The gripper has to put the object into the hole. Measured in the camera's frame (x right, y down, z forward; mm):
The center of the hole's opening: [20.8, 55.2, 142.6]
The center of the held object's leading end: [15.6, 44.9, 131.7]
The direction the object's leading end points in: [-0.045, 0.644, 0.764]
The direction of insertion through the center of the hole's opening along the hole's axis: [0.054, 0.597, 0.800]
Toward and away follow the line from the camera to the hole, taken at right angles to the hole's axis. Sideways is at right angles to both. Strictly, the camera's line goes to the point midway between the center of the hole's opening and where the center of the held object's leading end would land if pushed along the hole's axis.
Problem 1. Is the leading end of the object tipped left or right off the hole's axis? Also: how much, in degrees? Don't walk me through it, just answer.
Left, 4.7 degrees

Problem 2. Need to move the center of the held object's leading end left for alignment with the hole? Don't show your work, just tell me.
No

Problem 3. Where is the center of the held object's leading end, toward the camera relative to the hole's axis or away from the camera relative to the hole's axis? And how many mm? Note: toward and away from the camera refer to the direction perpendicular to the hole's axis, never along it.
Away, 1 mm

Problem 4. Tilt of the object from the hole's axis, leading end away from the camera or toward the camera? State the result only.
Toward
